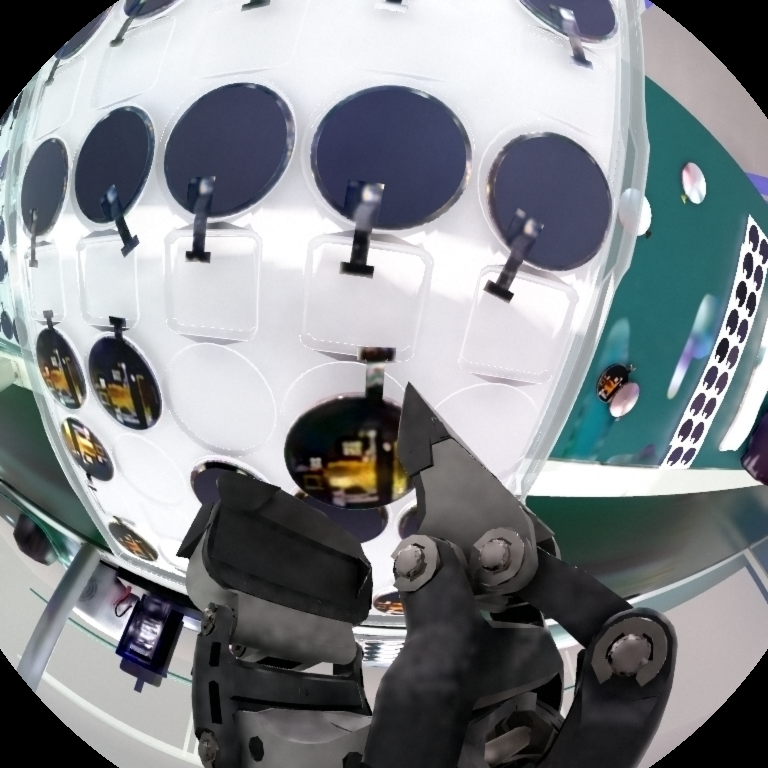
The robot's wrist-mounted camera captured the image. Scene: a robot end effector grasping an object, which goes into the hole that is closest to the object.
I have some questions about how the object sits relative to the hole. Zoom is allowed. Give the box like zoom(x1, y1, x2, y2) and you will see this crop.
zoom(210, 270, 510, 570)
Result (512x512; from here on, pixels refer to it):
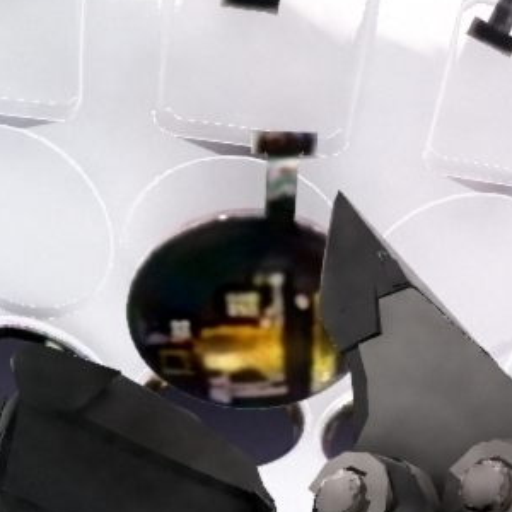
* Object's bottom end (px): (251, 316)
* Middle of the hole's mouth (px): (234, 266)
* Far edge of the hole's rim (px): (224, 351)
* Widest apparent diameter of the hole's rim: 232 px
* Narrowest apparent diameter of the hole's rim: 191 px
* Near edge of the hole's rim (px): (248, 159)
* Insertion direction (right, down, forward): [0.00, -0.46, 0.89]
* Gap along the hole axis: 15.8 mm
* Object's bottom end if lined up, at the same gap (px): (226, 315)
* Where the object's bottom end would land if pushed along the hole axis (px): (256, 267)
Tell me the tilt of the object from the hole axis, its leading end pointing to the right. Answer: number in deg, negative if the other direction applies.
-4
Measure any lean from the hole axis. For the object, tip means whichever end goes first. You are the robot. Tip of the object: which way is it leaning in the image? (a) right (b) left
b
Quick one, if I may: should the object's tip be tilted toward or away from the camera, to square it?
Toward
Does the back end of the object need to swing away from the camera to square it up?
Yes
